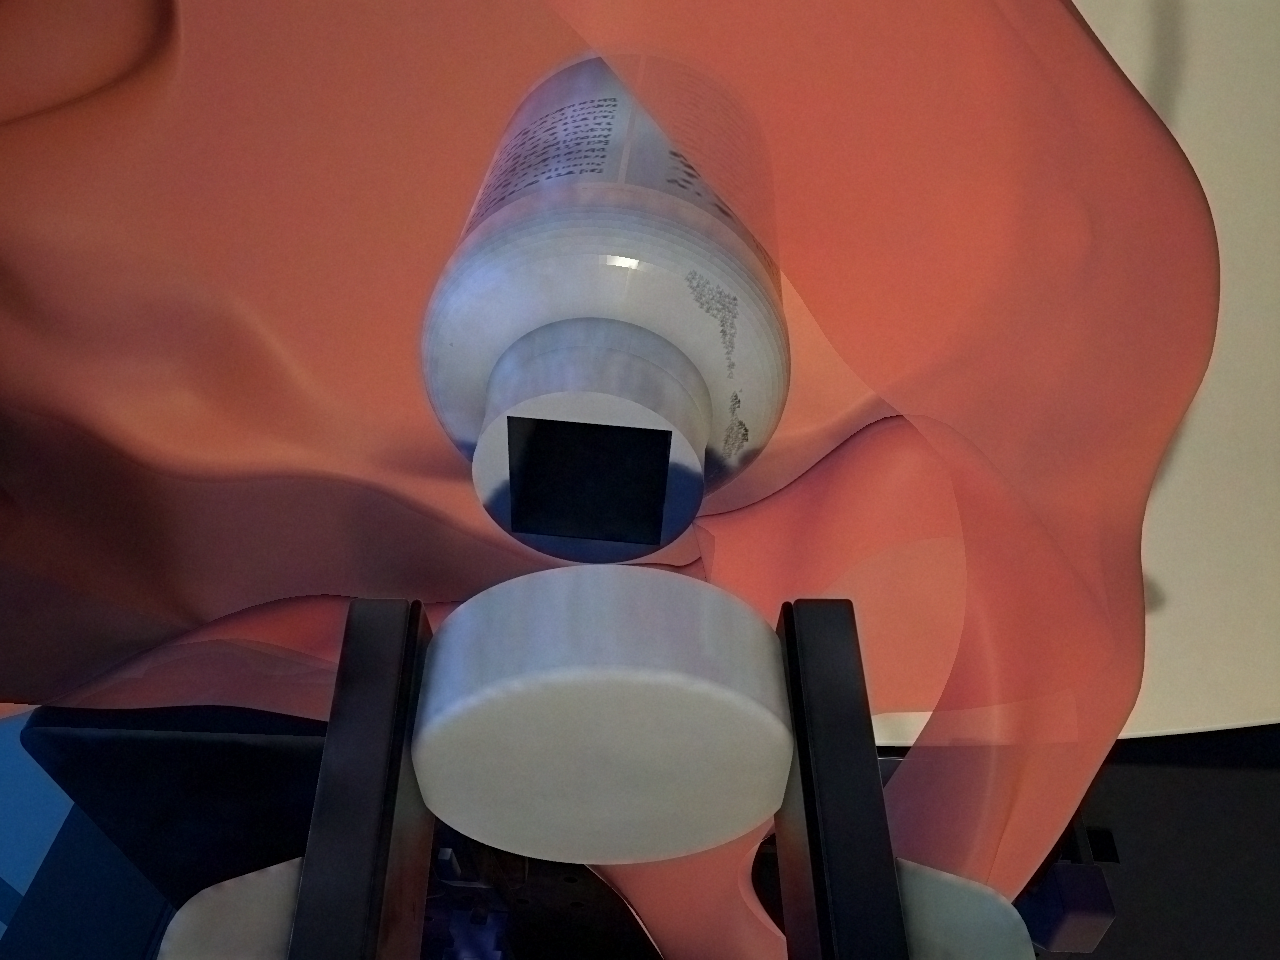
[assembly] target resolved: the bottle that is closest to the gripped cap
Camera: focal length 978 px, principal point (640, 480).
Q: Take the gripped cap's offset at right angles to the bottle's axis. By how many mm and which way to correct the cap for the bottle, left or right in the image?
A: 6 mm left
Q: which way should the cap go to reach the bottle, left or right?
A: left
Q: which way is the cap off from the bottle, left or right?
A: right
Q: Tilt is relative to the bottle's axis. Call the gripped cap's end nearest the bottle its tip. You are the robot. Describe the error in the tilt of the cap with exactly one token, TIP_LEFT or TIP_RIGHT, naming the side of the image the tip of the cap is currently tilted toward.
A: TIP_LEFT
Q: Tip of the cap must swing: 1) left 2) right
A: 2
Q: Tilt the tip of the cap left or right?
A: Right
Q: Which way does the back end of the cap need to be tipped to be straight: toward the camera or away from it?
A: The back end needs to be tipped toward the camera.
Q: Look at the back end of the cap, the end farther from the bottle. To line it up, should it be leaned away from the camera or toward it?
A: Toward it
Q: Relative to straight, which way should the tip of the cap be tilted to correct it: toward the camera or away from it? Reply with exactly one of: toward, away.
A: away
